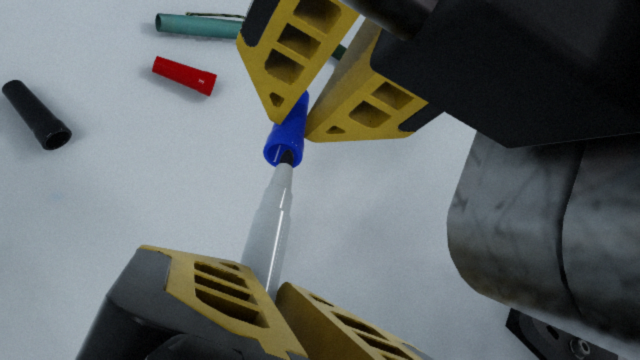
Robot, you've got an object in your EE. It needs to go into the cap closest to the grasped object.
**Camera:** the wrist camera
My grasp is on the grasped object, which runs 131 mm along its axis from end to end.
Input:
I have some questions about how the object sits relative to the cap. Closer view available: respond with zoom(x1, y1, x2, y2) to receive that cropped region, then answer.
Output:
zoom(240, 120, 360, 240)
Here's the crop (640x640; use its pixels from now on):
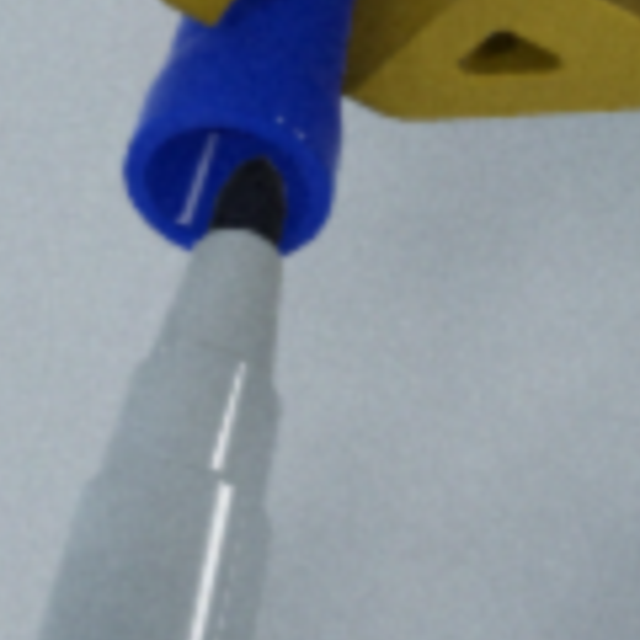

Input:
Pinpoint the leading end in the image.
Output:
(262, 161)

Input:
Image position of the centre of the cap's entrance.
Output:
(226, 190)

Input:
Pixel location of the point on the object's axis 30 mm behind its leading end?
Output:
(170, 535)

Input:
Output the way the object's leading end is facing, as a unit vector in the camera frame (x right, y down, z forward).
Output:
[0.12, -0.74, 0.66]

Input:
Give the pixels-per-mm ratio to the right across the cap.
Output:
15.4

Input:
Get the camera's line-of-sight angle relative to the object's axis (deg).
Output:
45.5°

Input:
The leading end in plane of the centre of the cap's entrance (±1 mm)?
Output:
Yes

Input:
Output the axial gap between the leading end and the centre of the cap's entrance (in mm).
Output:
0.5 mm

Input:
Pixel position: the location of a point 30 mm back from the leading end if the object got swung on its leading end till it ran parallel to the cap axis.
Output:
(175, 530)

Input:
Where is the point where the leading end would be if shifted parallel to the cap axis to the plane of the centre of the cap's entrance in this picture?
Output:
(263, 156)

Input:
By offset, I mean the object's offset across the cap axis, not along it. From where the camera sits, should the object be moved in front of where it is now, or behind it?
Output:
behind

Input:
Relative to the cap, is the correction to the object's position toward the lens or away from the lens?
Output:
Away from the lens

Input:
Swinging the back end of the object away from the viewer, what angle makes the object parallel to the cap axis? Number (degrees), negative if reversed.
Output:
-1.0
